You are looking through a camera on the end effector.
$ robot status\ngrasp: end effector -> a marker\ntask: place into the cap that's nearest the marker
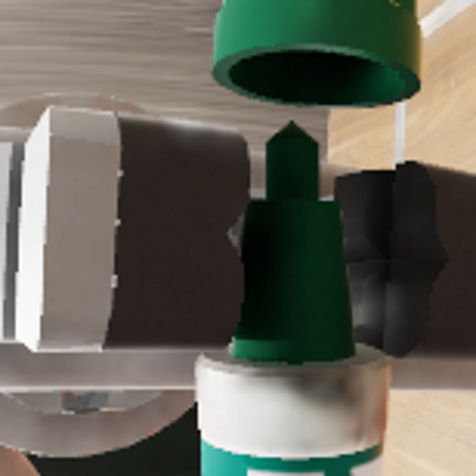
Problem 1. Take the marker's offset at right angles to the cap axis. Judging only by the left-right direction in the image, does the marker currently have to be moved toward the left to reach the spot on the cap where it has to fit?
No
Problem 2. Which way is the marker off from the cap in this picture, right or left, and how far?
Left, 1.9 mm
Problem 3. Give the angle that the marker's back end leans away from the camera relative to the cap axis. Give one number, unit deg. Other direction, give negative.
+7
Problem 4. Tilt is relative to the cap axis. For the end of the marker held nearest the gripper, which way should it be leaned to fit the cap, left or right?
left
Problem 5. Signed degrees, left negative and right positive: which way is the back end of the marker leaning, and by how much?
+4°
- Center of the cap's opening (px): (316, 80)
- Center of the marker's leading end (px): (291, 120)
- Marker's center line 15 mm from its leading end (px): (293, 294)
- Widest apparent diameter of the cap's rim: 177 px
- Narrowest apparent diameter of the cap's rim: 54 px
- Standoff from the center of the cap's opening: 3.8 mm
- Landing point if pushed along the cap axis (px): (294, 78)
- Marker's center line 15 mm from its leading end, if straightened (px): (281, 294)
